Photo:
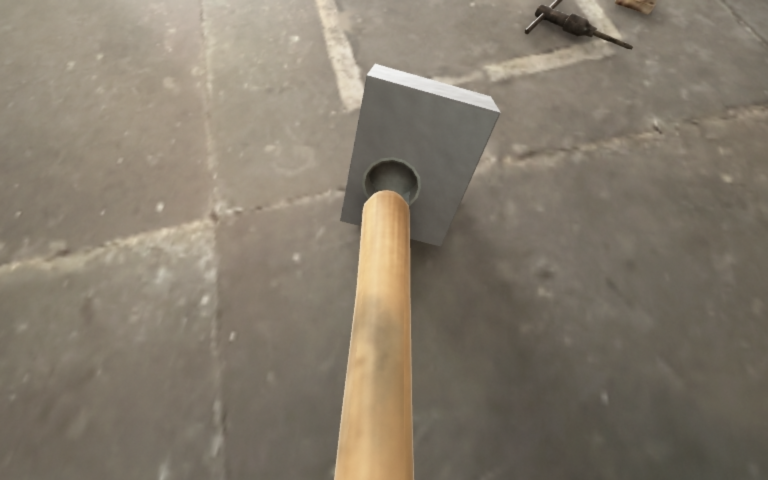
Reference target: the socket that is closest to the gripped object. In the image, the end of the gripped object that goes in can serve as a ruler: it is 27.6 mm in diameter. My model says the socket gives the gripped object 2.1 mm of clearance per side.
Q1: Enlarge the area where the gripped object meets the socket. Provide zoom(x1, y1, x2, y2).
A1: zoom(270, 90, 510, 330)
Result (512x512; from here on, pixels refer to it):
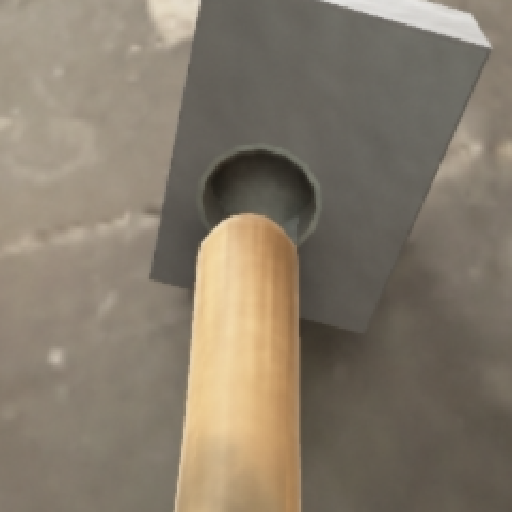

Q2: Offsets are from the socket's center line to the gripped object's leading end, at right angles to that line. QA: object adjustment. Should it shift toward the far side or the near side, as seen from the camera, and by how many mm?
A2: Near side, 11.2 mm

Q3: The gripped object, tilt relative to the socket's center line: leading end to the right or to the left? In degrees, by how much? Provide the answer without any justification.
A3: left, 8°

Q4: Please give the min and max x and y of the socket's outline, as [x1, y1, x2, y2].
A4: [203, 150, 315, 252]

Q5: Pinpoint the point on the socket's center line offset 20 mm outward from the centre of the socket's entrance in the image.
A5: (251, 239)

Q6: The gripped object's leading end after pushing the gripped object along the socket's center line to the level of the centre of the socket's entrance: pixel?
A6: (249, 236)

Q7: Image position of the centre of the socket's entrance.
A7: (258, 203)

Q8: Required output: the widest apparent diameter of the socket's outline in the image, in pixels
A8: 114 px

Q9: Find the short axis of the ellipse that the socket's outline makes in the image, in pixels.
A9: 101 px

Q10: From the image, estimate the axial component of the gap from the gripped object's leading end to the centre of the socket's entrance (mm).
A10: 3.8 mm

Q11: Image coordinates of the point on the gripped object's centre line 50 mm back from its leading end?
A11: (249, 382)

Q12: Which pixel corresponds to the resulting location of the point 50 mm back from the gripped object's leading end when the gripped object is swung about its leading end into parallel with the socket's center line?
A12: (225, 354)

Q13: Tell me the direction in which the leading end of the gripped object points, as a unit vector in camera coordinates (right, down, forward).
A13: [0.00, -0.74, 0.67]

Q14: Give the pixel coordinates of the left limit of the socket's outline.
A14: (202, 192)

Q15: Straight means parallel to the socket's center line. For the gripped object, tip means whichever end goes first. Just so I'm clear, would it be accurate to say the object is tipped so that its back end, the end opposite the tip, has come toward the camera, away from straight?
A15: No

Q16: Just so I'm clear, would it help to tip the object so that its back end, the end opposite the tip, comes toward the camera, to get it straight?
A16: Yes

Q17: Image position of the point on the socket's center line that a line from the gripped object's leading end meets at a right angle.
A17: (257, 209)
